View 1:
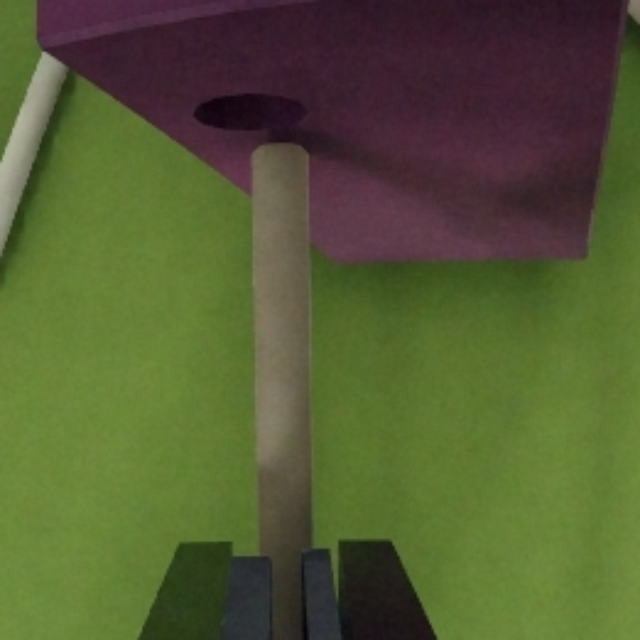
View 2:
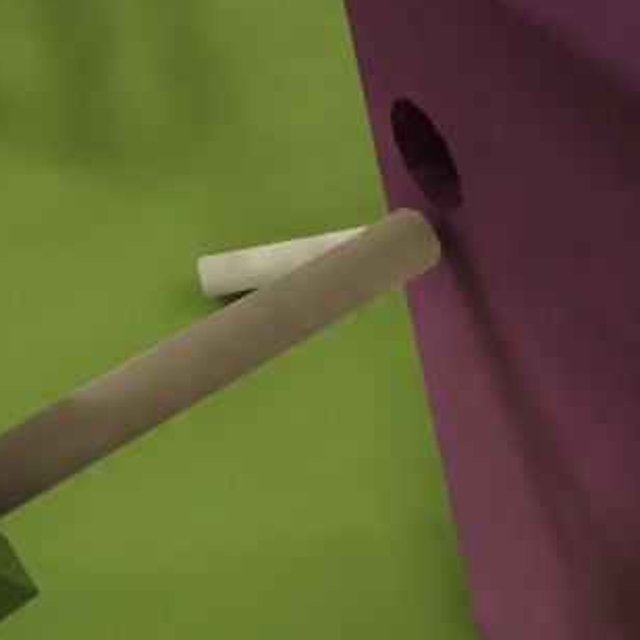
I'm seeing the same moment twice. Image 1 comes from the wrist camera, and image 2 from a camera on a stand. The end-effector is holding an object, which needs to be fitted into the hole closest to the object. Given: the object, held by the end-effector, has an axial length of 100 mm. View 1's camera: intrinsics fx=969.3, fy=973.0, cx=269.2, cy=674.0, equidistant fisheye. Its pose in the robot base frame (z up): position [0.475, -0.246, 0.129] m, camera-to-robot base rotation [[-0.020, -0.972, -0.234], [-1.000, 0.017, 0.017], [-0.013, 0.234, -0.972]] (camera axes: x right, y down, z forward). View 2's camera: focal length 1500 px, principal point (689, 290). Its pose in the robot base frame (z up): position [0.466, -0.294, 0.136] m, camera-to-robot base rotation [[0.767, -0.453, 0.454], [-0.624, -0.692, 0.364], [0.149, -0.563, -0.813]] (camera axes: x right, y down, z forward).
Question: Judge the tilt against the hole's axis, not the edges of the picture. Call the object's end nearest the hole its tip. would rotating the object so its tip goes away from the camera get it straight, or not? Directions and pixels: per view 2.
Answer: yes
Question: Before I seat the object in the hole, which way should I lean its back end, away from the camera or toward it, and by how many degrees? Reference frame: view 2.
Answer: Toward the camera, by 4 degrees.
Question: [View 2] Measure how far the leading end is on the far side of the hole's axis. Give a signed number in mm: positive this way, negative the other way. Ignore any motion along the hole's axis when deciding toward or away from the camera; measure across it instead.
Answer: 3
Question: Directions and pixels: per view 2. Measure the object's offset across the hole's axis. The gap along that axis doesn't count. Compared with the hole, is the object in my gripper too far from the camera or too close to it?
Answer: It's too far from the camera.
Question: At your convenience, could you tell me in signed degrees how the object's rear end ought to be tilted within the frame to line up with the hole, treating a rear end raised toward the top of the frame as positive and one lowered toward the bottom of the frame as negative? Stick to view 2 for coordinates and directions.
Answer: +3°
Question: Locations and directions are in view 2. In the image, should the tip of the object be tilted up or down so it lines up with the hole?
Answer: down
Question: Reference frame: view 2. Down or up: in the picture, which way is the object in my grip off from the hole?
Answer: down
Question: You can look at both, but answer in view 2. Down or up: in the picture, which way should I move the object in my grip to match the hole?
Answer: up
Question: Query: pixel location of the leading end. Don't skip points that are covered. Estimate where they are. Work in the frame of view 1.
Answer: (279, 147)
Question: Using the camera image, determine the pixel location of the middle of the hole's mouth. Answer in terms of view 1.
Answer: (250, 113)
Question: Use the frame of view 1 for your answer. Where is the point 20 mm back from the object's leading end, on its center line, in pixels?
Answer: (284, 408)
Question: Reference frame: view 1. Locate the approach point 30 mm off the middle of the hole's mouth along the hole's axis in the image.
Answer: (258, 532)
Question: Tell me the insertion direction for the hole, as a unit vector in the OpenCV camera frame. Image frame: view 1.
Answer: [-0.02, -0.97, -0.23]
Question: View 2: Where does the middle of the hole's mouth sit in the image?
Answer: (425, 157)
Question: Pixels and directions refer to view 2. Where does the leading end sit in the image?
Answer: (426, 232)
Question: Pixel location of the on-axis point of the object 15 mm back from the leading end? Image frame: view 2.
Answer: (217, 351)
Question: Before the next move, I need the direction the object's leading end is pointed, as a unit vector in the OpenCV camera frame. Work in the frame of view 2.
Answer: [0.78, -0.50, 0.38]
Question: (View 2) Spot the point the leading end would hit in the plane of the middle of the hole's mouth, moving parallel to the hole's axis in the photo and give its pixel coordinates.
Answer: (442, 223)
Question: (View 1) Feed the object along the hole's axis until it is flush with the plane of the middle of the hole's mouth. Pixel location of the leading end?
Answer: (279, 132)
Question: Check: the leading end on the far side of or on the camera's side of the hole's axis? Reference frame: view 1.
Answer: far side
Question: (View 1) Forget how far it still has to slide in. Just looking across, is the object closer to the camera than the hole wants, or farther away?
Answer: farther away
